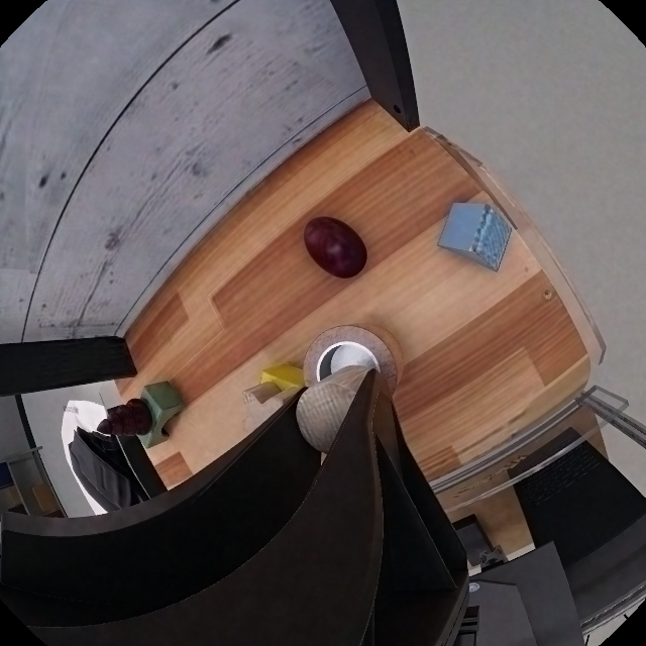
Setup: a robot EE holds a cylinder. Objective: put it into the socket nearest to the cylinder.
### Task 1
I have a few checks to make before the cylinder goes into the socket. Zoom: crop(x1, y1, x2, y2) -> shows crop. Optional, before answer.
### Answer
crop(290, 290, 470, 470)
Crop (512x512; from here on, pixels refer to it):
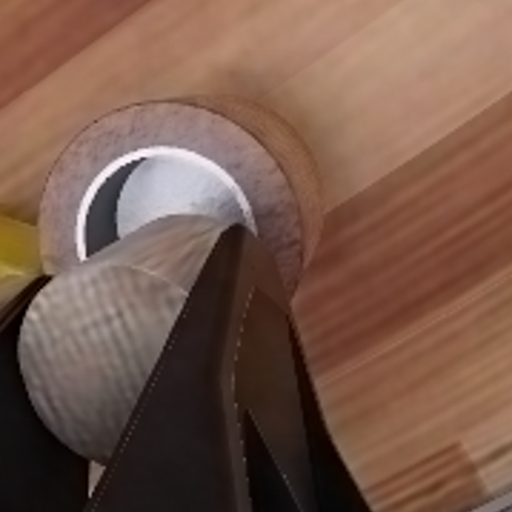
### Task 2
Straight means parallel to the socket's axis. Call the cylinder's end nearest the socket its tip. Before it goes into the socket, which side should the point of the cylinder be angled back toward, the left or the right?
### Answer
It should be angled back toward the left.
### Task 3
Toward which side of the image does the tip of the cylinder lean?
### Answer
Right
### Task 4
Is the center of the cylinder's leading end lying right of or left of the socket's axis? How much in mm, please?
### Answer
8.7 mm right
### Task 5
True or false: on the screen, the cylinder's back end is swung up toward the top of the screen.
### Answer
False
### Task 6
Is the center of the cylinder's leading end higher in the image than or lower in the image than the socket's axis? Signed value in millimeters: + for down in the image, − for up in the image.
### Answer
6.2
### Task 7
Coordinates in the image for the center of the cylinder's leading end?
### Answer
(192, 301)
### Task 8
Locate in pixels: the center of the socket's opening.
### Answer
(164, 240)
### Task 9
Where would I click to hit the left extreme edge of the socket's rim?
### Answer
(83, 235)
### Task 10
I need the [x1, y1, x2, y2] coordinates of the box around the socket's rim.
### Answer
[83, 155, 249, 322]
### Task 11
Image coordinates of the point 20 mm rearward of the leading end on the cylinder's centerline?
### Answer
(147, 345)
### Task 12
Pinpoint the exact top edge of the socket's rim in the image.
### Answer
(164, 155)
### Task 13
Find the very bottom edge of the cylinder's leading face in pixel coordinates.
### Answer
(191, 384)
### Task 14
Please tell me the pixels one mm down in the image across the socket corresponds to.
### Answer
5.7
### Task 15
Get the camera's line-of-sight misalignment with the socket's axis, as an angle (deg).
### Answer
19.7
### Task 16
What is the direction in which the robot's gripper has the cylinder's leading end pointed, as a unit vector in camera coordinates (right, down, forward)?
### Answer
[0.41, -0.07, 0.91]
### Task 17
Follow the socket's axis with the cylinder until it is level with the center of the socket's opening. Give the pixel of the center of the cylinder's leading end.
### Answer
(212, 279)
